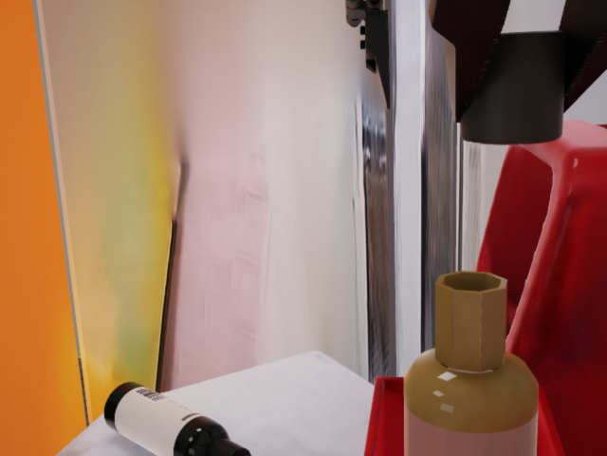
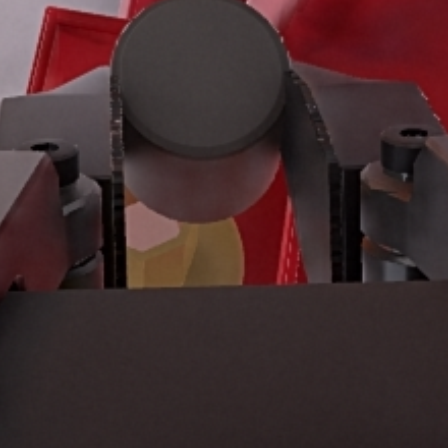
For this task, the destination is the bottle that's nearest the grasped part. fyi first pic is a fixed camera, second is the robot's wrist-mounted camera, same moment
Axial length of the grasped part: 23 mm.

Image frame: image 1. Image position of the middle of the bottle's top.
[471, 281]
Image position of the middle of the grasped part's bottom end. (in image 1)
[510, 139]
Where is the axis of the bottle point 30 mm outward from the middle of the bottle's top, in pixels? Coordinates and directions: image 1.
[472, 158]
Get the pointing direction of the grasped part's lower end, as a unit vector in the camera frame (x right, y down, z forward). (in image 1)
[0.05, 0.97, 0.24]
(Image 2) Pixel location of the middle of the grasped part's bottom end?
[196, 144]
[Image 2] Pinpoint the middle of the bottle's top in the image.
[140, 203]
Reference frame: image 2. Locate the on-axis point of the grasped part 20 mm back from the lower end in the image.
[200, 80]
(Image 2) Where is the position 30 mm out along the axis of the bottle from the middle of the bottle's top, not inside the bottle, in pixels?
[140, 124]
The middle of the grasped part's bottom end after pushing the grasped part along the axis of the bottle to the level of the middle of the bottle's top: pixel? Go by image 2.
[190, 234]
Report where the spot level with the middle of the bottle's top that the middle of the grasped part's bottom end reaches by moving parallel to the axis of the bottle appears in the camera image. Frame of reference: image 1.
[506, 286]
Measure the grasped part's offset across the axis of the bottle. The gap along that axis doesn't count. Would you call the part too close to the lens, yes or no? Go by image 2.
Yes
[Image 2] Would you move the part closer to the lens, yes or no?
No
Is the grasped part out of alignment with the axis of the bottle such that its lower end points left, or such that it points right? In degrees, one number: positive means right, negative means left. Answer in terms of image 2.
0
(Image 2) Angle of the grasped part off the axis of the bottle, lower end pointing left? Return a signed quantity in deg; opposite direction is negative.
0
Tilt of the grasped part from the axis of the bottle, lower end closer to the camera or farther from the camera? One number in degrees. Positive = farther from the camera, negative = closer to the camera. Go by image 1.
0
